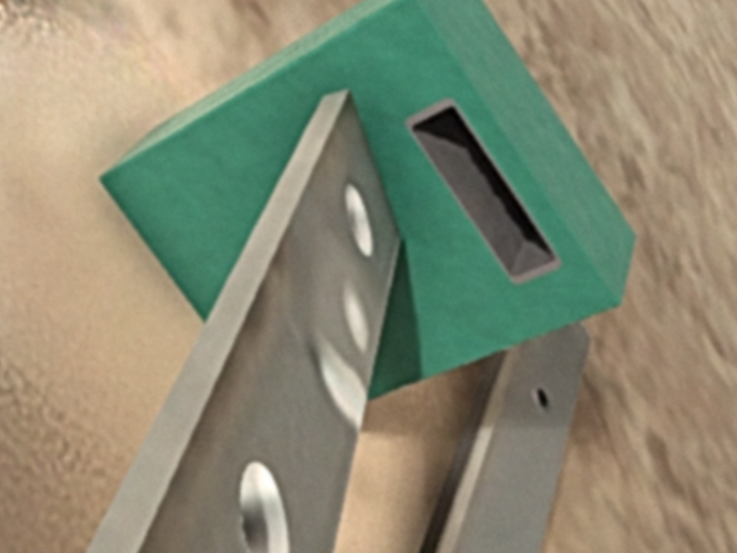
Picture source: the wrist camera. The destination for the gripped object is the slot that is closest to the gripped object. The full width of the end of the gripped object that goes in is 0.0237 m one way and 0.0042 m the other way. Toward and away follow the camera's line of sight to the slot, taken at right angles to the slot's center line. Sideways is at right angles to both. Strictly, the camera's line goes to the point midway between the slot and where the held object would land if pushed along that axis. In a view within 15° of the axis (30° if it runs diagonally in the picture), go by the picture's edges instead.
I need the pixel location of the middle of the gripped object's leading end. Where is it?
[362, 167]
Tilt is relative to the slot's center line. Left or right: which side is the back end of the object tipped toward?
Right
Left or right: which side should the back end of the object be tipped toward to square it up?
Left
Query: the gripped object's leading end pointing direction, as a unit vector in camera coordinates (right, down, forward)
[0.15, -0.29, 0.94]
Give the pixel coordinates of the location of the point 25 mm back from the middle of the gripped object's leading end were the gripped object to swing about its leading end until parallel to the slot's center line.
[300, 256]
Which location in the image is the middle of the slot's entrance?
[483, 193]
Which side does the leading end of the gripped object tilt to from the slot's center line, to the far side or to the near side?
far side
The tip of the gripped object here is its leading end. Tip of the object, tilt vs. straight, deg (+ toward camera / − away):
-11.9°
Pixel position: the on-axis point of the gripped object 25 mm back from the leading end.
[339, 237]
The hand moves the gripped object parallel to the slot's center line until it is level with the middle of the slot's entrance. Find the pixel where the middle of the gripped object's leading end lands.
[368, 159]
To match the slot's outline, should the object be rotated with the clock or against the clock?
against
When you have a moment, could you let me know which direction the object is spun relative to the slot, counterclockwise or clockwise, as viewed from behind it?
Clockwise
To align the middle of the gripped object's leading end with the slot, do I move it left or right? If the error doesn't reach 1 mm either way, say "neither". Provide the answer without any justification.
right
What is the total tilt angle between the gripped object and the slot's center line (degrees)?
13.8
